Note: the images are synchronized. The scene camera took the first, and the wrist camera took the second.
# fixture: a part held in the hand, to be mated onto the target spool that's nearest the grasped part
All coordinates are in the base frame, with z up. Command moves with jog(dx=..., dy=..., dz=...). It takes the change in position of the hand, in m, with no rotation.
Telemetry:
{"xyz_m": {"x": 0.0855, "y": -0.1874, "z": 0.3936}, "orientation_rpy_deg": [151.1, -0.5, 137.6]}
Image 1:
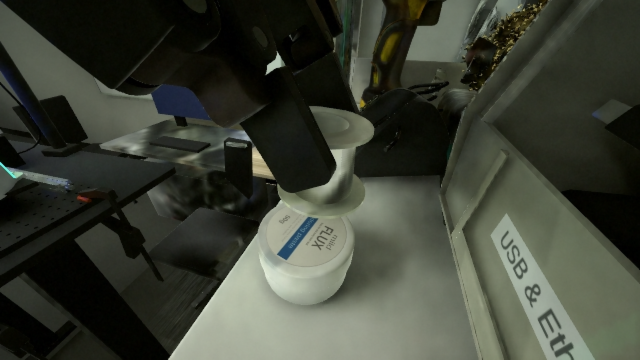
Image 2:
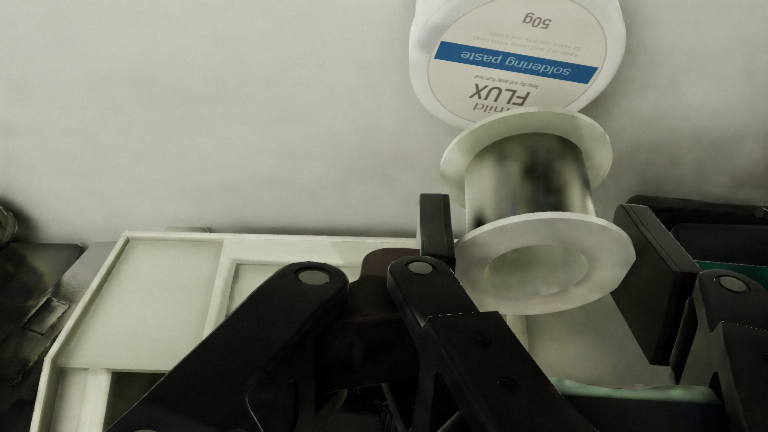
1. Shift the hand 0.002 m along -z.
jog(dx=0.0000, dy=0.0000, dz=-0.0020)
